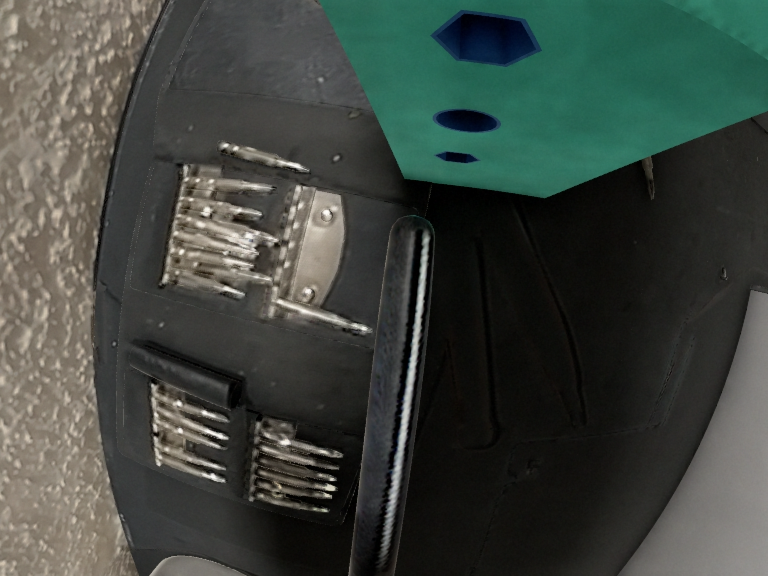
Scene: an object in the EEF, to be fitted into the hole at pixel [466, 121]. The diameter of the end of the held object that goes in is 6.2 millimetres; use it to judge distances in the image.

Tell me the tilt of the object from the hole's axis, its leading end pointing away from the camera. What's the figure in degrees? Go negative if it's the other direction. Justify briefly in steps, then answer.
If it were straight, the object would be seen about 86° from end-on
It's seen about 80° from end-on
Its rear end leans 86 - 80 = 6° nearer to the camera, so its leading end points further from the camera
Answer: 6
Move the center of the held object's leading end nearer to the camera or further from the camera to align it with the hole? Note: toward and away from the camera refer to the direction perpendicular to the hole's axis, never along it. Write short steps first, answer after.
Leading end at (414, 214), hole at (466, 121)
Gap along the axis ≈ 15.8 mm
Pushed straight in, it lands at (426, 92)
Its miss has a component of 24.6 px nearer to the camera
Scale that way ≈ 2.63 px/mm
Offset = 24.6 / 2.63 = 9.4 mm
Answer: further
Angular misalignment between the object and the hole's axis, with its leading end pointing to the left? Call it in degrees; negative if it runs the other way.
1
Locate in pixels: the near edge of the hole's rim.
(469, 110)
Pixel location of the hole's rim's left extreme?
(435, 118)
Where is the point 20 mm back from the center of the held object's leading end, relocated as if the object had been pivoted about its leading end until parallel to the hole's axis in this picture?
(396, 374)
